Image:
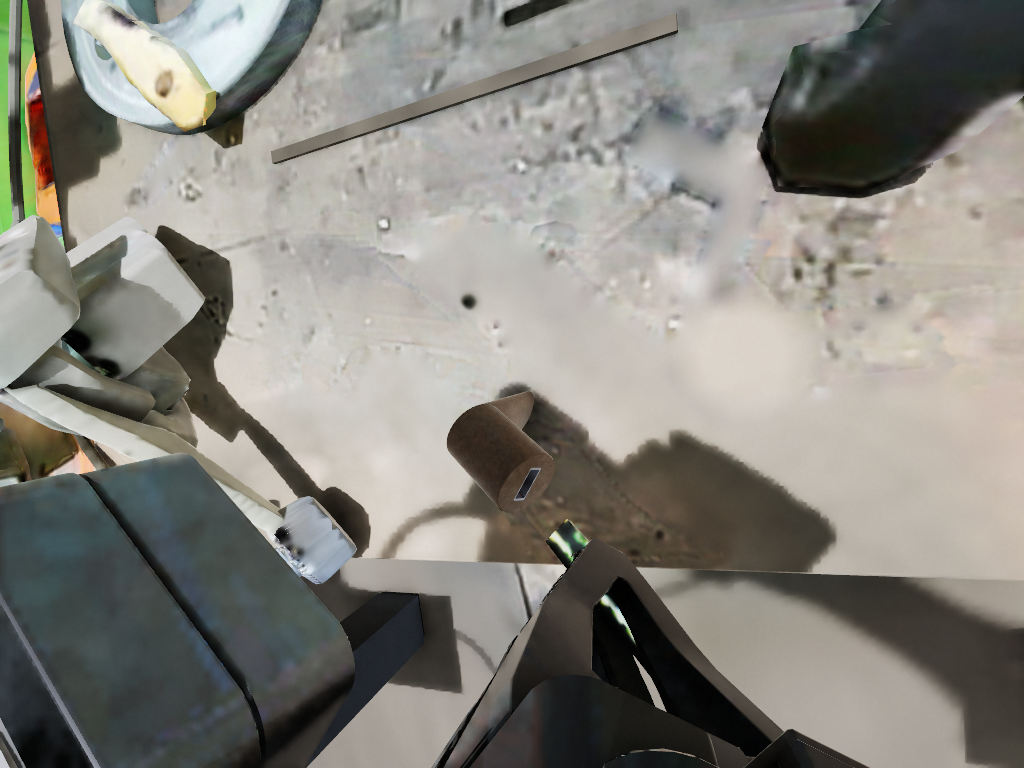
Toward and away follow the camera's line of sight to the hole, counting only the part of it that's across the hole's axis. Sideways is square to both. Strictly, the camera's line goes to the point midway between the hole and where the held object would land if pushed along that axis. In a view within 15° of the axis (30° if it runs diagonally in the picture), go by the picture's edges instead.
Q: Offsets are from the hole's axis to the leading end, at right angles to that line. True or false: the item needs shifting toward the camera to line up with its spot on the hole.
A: True

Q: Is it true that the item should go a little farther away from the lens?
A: No

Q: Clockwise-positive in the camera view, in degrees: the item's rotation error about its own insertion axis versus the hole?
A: 20.4°

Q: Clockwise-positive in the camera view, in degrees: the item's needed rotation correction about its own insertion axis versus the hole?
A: -20.4°

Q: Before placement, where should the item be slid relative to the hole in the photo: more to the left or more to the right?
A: It should be slid more to the right.

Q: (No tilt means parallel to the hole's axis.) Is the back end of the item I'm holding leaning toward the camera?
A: No.

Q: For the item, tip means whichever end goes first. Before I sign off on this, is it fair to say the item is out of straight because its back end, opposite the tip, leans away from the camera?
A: Yes

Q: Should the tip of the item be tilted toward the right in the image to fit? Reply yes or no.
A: no

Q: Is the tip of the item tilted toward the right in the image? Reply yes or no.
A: yes
